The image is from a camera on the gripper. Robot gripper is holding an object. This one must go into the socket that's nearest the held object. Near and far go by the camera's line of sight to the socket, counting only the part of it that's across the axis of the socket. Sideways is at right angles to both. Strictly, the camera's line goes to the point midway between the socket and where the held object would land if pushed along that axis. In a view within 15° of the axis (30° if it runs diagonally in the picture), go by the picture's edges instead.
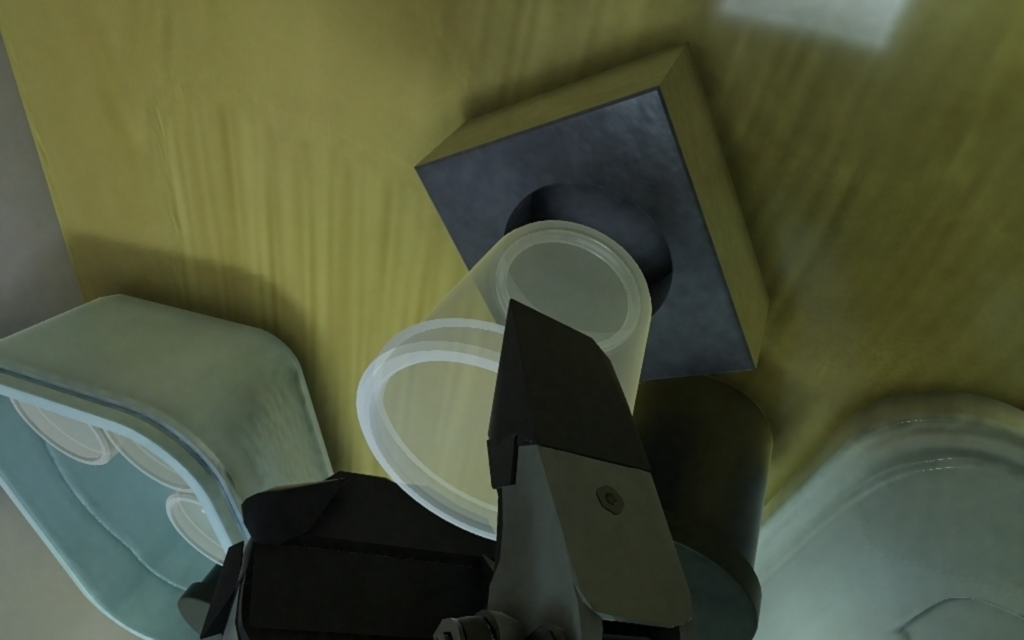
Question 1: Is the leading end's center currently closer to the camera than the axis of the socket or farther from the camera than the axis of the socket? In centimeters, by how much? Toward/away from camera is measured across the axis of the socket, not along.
0.23 cm closer

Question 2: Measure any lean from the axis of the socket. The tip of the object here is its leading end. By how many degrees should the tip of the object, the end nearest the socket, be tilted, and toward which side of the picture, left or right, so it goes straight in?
1.6° to the right

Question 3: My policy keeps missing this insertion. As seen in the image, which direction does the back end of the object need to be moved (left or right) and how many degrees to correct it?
Left, 1.6 degrees

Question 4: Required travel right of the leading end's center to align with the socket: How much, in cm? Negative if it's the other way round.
-0.02

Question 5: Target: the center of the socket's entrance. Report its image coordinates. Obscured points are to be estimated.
[584, 262]

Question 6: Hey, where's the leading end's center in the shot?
[567, 292]

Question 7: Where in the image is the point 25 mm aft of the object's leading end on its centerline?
[535, 353]

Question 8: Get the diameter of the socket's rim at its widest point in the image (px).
176

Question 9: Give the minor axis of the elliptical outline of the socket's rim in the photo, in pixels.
142

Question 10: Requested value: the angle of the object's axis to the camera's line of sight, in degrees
39.7

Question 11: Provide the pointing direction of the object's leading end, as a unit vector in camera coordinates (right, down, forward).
[0.35, -0.60, 0.72]

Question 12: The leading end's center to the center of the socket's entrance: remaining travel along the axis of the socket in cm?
1.76 cm

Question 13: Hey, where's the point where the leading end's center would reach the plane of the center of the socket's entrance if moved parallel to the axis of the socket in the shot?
[588, 256]

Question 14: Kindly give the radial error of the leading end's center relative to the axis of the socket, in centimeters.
0.23
